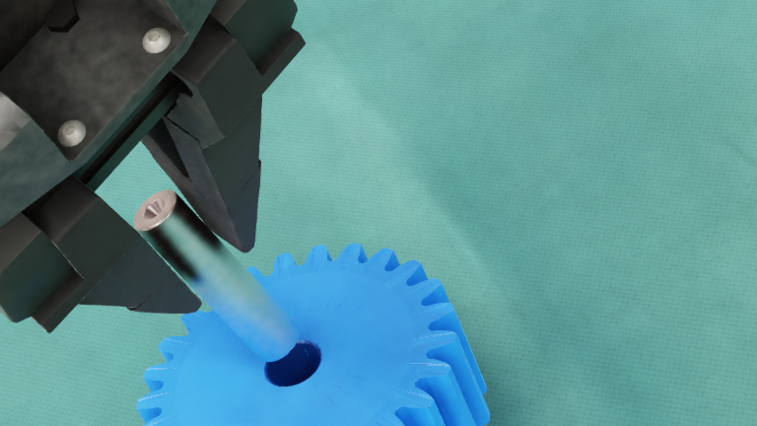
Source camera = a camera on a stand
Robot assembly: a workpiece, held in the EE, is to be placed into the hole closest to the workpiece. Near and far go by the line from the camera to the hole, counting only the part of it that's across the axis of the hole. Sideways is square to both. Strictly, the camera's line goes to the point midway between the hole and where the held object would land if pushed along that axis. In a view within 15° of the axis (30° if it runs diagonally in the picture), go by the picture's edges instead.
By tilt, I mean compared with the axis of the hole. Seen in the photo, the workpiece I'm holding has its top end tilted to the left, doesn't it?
Yes
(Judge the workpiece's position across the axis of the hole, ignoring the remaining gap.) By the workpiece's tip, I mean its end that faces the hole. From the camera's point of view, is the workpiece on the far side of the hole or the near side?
The far side
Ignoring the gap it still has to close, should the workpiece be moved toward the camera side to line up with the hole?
Yes
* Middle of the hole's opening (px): (293, 363)
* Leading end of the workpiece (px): (279, 342)
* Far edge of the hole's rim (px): (284, 346)
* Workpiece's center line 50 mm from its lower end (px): (154, 209)
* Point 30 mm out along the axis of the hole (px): (248, 276)
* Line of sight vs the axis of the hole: 47.6 deg
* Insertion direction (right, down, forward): [0.31, 0.71, 0.63]
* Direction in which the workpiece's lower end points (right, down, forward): [0.52, 0.63, 0.57]
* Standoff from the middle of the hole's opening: 4.9 mm
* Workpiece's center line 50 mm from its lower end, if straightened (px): (201, 191)
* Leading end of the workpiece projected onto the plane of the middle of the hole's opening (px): (286, 356)
